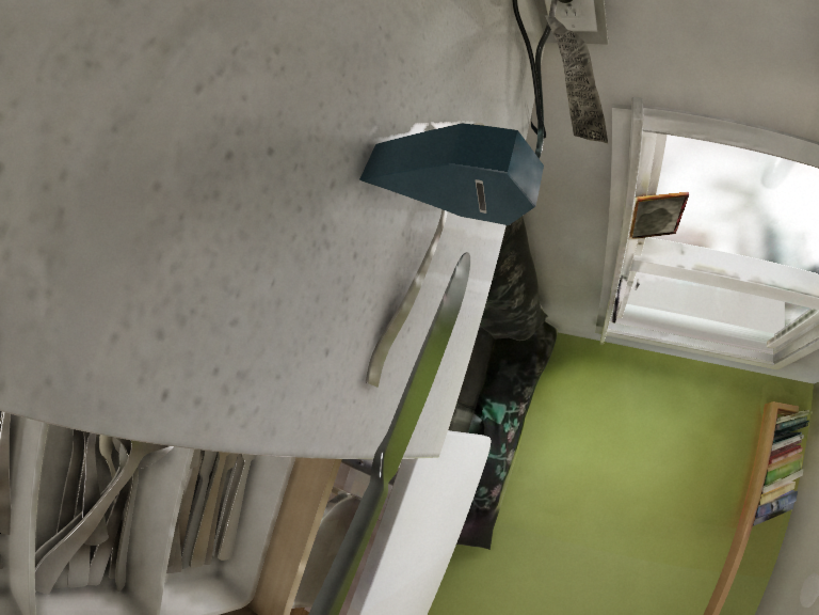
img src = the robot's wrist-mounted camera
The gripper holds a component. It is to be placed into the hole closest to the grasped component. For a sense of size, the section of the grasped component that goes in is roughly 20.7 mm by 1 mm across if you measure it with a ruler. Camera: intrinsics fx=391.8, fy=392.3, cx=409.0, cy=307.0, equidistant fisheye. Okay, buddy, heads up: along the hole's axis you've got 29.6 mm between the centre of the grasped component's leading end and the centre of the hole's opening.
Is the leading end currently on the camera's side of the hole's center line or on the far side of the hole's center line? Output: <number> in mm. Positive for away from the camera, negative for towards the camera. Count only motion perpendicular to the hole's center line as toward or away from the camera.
+2.3

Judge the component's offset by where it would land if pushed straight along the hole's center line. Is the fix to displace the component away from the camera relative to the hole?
No

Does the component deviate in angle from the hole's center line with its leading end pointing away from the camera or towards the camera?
away

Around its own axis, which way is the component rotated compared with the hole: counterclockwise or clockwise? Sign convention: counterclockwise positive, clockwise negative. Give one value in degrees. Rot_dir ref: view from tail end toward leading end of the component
+3.1

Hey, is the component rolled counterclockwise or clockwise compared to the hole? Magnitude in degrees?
counterclockwise, 3.1 deg
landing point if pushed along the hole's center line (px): [485, 201]
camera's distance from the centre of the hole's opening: 18.1 cm
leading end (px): [469, 258]
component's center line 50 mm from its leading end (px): [434, 350]
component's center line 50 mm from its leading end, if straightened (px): [435, 370]
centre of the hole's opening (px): [481, 197]
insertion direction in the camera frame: [0.31, -0.92, 0.23]
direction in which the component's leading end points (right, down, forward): [0.34, -0.73, 0.59]
